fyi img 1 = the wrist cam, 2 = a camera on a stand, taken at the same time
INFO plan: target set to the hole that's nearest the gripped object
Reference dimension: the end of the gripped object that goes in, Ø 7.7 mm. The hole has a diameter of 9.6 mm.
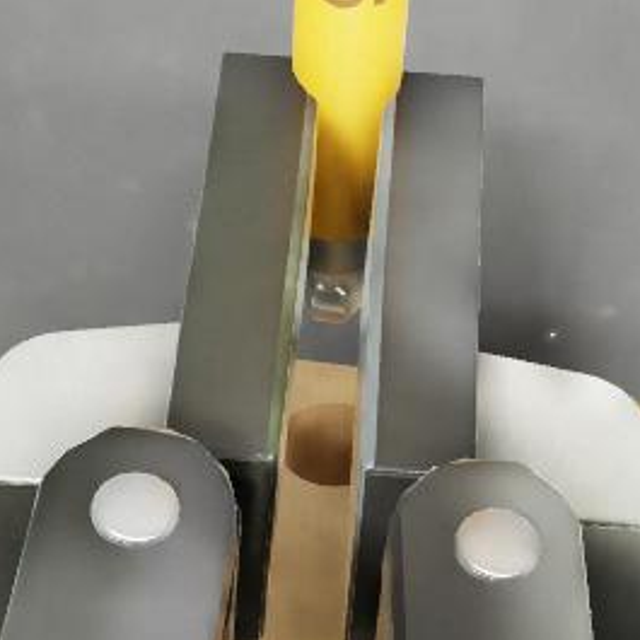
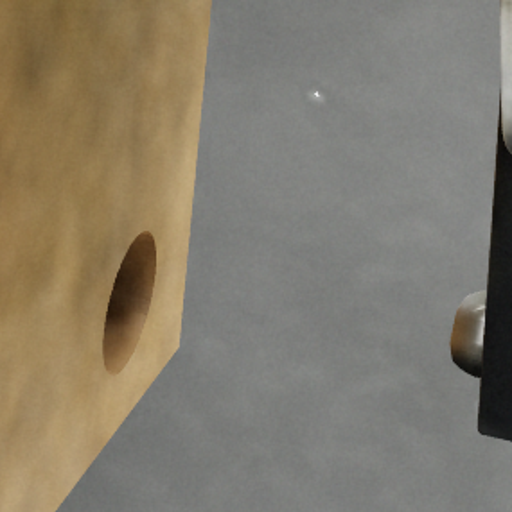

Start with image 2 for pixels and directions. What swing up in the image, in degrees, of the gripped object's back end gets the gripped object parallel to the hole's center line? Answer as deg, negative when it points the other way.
-2
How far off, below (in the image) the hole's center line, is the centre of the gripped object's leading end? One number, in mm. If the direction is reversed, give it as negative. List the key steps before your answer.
Leading end at [458, 328], hole at [130, 303]
Gap along the axis ≈ 21.4 mm
Pushed straight in, it lands at [136, 247]
Its miss has a component of 55.7 px up in the image
Scale that way ≈ 15.69 px/mm
Offset = 55.7 / 15.69 = 3.6 mm
=> -3.6
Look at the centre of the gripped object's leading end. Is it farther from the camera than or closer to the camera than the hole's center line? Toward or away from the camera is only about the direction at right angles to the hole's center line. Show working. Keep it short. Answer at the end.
Image 2: leading end at [458, 328], hole at [130, 303]
Image 1: leading end at [331, 304], hole at [333, 443]
Let g be the gap along the axis, d the offset away from image 2's camera, and s the offset downward in image 2
s ≈ -3.5 mm
In image 2 it looks 20.1 mm out along the axis: 0.96 g + 0.27 d = 20.1
In image 1 it looks -0.7 mm across the axis (right is positive): -0.81 d + 0.59 s = -0.7
Solving: g = 21.4 mm, d = -1.7 mm
=> closer
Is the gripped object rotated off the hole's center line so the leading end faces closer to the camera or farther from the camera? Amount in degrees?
2 degrees farther
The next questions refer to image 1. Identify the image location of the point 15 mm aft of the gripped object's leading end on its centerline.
[340, 172]
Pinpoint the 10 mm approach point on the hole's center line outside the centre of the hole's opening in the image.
[337, 366]
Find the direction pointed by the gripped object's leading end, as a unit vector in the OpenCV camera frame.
[-0.11, 0.67, 0.74]
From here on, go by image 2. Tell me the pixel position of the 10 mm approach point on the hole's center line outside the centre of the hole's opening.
[277, 341]
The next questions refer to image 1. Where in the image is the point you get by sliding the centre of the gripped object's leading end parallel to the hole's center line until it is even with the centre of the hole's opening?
[323, 478]
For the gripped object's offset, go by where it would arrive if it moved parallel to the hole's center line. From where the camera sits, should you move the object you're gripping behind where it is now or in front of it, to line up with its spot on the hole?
Behind
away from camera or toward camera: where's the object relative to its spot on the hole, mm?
toward camera, 3.9 mm
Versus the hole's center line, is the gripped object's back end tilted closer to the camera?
yes
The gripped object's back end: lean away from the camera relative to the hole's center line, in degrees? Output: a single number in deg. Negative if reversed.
-3
